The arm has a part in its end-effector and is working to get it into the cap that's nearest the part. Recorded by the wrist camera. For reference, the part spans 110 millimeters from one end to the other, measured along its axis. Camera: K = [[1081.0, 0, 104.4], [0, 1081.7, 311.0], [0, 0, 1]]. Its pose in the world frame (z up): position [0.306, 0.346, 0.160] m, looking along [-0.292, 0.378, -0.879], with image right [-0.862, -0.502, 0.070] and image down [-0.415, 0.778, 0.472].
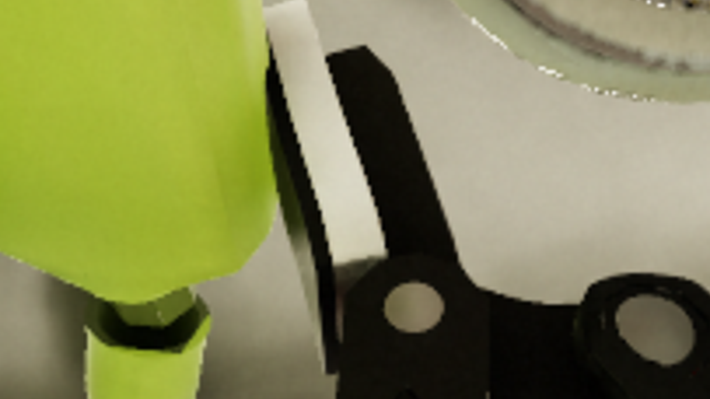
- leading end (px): [152, 284]
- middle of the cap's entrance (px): [148, 315]
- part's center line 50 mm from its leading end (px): [75, 87]
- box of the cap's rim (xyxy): [96, 283, 199, 350]
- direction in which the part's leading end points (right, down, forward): [0.21, 0.41, 0.89]
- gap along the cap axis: 6.0 mm
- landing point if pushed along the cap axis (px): [150, 314]
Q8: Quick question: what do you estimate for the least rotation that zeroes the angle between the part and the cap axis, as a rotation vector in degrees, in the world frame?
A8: [22, 8, -16]
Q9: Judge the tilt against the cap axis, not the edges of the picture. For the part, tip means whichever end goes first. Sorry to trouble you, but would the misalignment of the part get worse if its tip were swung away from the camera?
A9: Yes
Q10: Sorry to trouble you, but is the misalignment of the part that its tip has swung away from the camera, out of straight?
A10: Yes
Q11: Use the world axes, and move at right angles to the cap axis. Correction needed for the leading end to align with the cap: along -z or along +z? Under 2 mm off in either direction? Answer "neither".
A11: neither
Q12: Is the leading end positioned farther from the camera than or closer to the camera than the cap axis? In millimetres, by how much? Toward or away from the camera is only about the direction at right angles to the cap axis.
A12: farther, 0.3 mm
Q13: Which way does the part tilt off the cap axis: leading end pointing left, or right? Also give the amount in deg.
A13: right, 12°
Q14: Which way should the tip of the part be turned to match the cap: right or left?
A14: Left
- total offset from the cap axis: 0.4 mm
